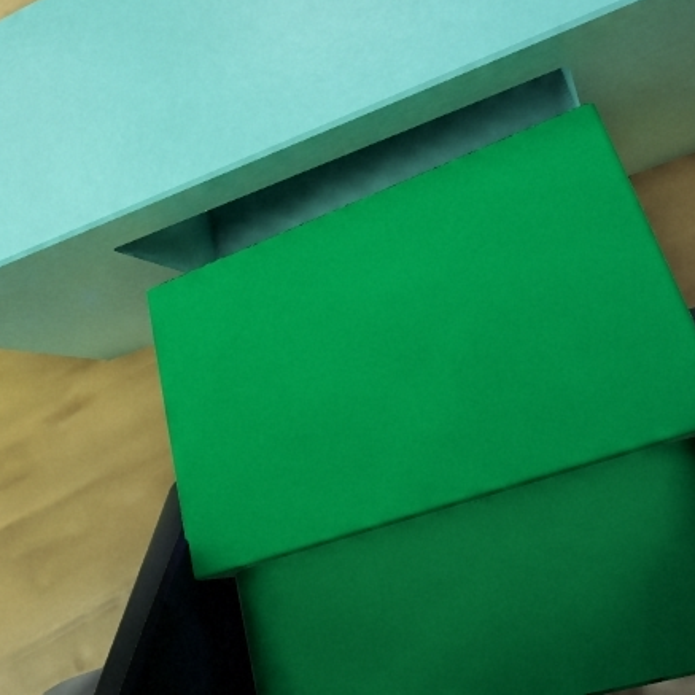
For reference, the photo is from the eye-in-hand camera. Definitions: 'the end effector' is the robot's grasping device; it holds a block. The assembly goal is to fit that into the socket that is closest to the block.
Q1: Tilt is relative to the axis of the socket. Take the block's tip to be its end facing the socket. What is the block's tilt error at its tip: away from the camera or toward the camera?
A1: The tip is off by 7° away from the camera.
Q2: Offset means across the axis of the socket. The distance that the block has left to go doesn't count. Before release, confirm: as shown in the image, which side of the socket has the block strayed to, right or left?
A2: Right
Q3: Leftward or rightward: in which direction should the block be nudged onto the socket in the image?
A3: Leftward
